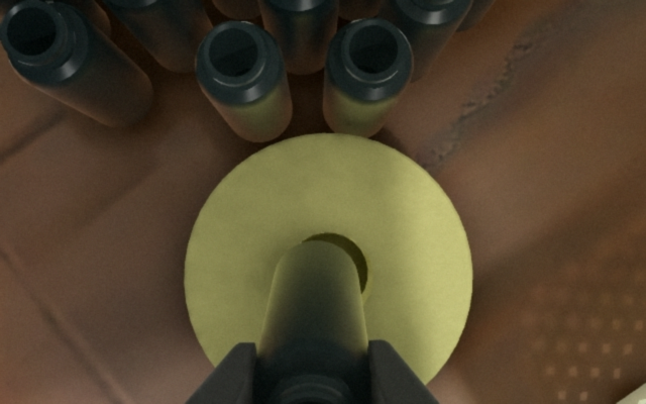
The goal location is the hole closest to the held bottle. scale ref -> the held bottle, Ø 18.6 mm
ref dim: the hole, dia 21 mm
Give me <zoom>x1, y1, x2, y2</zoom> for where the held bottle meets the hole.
<zoom>190, 64, 530, 404</zoom>
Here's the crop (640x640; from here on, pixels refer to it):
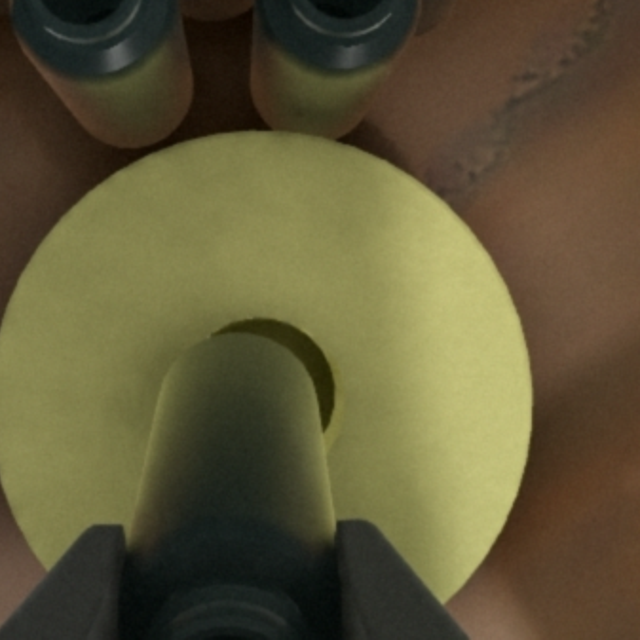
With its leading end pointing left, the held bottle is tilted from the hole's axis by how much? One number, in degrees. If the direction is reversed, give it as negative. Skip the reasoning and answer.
-1
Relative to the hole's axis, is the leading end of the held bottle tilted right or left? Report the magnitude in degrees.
Right, 1°
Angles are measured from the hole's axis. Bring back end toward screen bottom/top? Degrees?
Toward screen top, 15°
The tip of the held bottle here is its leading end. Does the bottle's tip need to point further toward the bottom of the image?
Yes
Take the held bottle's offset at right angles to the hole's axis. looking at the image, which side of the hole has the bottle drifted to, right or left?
left
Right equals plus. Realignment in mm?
3.0 mm
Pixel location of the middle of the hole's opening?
(261, 400)
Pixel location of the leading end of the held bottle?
(237, 407)
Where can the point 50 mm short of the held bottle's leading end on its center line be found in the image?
(231, 608)
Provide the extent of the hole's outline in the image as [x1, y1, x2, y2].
[177, 317, 344, 484]
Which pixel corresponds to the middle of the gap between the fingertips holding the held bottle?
(231, 578)
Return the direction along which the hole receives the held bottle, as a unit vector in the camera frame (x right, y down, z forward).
[-0.01, 0.05, 1.00]
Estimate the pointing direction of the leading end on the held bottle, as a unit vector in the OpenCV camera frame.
[0.00, -0.22, 0.98]
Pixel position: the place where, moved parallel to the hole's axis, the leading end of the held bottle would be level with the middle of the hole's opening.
(237, 401)
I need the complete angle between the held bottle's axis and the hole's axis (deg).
15°
